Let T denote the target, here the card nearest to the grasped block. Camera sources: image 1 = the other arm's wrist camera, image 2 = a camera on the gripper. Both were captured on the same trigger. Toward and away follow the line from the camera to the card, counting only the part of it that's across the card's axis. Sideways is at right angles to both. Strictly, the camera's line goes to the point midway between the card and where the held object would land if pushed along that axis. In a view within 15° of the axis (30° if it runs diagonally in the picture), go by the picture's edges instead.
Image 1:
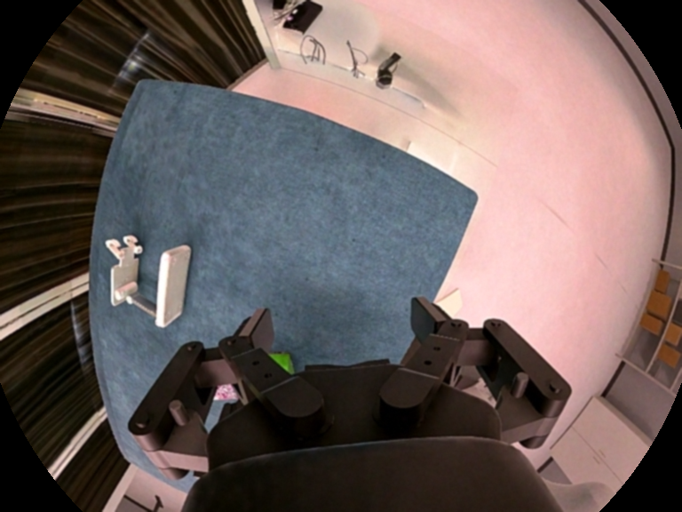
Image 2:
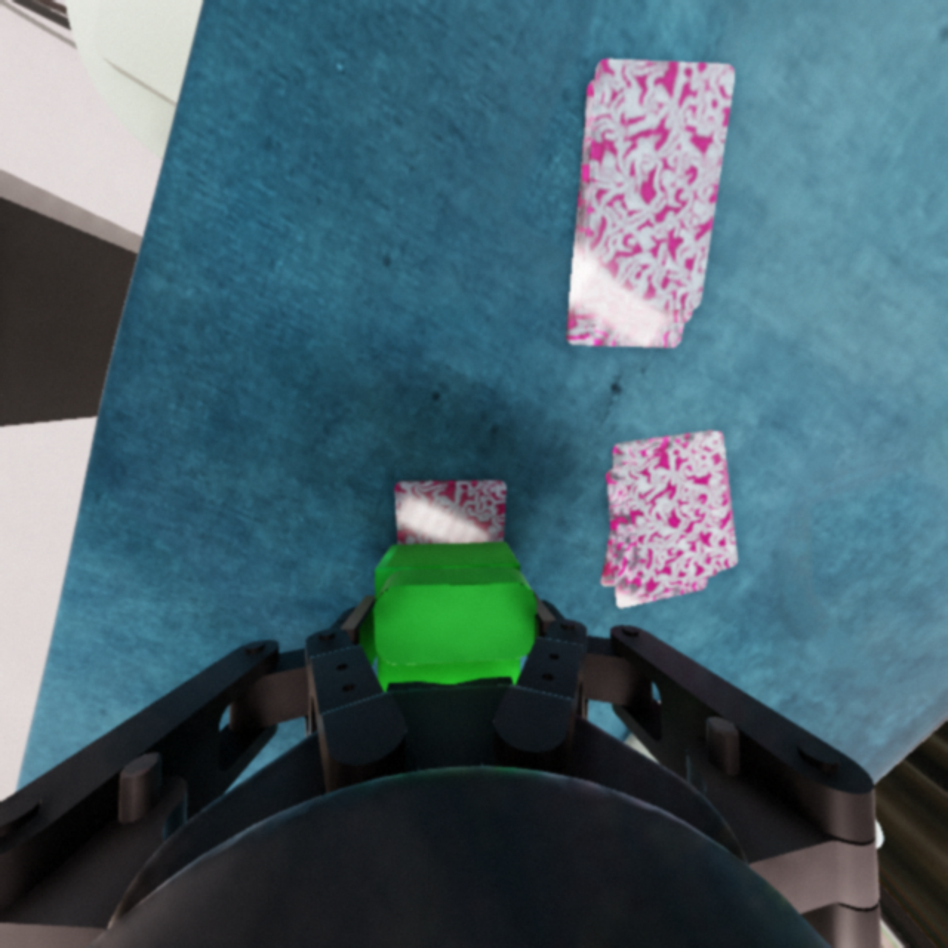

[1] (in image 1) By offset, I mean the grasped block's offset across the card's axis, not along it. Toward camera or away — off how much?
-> 19 mm toward the camera.

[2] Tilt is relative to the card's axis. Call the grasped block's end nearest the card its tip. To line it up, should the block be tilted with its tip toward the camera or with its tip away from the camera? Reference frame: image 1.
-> Tilt it 11° with its tip away from the camera.

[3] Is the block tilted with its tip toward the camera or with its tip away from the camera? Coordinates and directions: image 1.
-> It's tilted 11° with its tip toward the camera.

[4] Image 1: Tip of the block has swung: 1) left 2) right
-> 1

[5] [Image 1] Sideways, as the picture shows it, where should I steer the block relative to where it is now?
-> Further right
